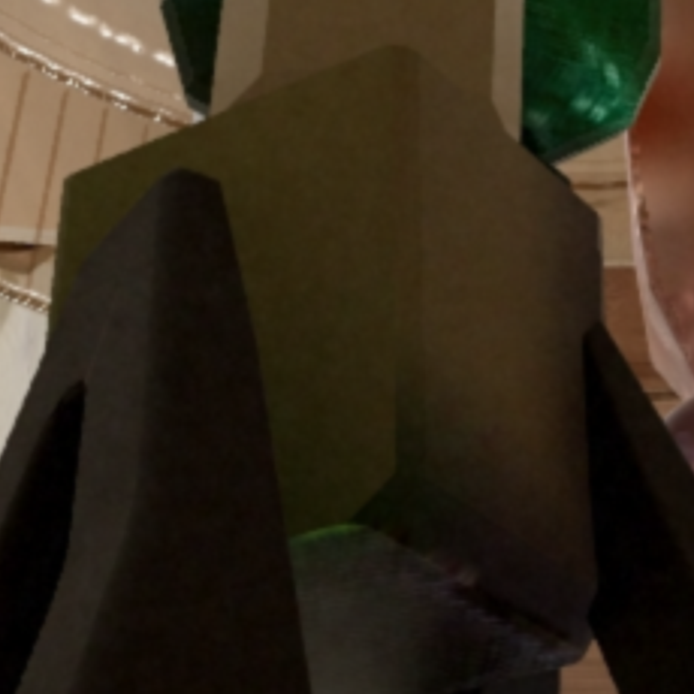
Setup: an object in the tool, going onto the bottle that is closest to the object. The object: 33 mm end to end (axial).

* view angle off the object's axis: 57 deg
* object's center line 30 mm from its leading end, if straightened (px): x=304, y=598

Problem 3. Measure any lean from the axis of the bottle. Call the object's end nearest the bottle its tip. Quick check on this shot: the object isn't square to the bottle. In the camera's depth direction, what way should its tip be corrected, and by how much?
Toward the camera, 4°

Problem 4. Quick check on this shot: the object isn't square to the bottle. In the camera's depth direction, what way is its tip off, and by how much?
Away from the camera, 4°
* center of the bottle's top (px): x=364, y=144
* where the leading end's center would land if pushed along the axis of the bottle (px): x=341, y=142
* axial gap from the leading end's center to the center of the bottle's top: 5 mm
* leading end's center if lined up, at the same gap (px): x=360, y=205

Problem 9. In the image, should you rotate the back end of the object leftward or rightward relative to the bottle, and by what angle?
Leftward, 2°

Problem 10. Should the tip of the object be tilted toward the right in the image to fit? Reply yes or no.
yes
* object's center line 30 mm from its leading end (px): x=319, y=587
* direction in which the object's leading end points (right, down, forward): [-0.01, -0.81, 0.58]
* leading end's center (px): x=336, y=203

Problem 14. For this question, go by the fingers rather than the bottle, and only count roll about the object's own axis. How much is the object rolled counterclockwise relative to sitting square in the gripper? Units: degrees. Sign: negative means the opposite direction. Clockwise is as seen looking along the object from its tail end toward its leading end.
-23
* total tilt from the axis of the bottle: 5 deg
